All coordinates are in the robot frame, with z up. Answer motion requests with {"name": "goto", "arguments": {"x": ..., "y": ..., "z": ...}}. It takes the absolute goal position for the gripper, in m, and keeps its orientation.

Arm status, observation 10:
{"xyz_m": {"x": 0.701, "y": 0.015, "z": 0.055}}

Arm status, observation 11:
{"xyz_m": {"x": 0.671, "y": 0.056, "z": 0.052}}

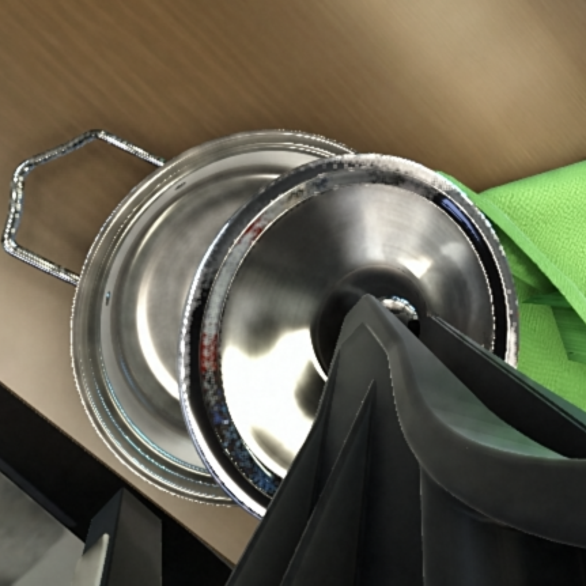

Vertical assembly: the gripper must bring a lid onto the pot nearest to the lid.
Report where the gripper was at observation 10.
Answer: {"x": 0.701, "y": 0.015, "z": 0.055}

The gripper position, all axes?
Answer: {"x": 0.671, "y": 0.056, "z": 0.052}

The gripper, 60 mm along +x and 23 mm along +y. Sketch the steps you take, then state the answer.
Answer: Now at {"x": 0.671, "y": 0.056, "z": 0.052}
Move by {"x": 0.060, "y": 0.023, "z": 0.000}
x: 0.671 + 0.060 = 0.731
y: 0.056 + 0.023 = 0.079
z: 0.052 + 0.000 = 0.052
Answer: {"name": "goto", "arguments": {"x": 0.731, "y": 0.079, "z": 0.052}}
